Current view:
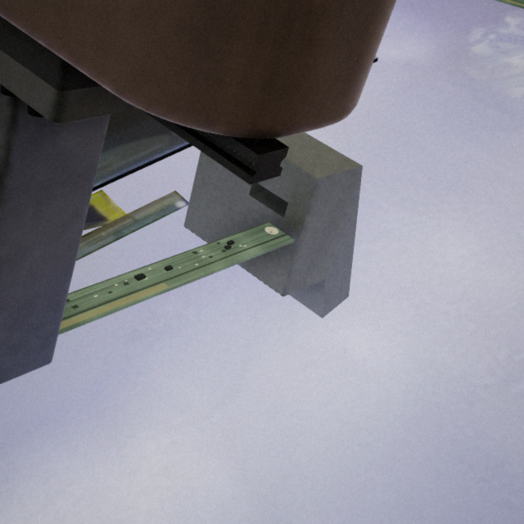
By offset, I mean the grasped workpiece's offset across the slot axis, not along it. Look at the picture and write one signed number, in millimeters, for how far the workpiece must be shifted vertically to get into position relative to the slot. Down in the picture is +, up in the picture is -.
-12.1 mm

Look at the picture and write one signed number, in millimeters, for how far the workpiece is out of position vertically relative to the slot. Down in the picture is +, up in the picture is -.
+12.1 mm

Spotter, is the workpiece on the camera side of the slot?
Yes

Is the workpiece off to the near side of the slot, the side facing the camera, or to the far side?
near

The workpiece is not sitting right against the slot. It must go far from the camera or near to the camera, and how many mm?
Far from the camera, by 3.5 mm.
